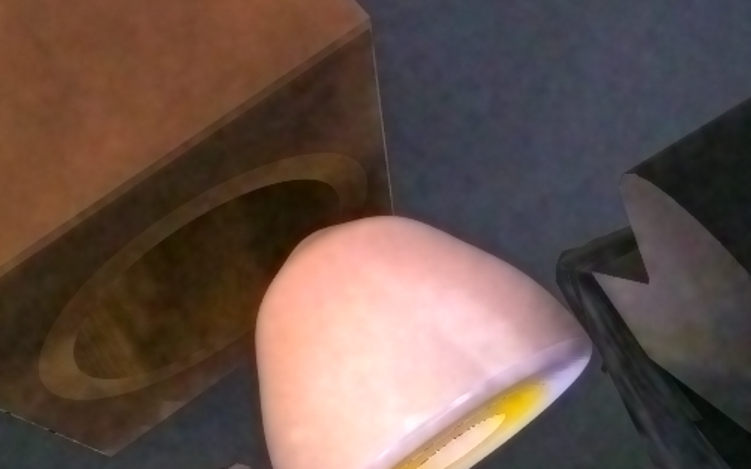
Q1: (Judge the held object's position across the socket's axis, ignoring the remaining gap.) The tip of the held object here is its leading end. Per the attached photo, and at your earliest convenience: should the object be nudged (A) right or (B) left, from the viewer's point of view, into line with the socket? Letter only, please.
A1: B
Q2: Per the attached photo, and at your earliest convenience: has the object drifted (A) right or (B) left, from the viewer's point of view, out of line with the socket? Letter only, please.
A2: A
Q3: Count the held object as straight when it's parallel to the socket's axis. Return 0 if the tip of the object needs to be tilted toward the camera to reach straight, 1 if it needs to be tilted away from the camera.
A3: 0
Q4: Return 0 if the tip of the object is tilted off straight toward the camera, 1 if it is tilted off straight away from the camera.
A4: 1
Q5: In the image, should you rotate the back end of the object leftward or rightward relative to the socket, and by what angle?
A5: Rightward, 2°
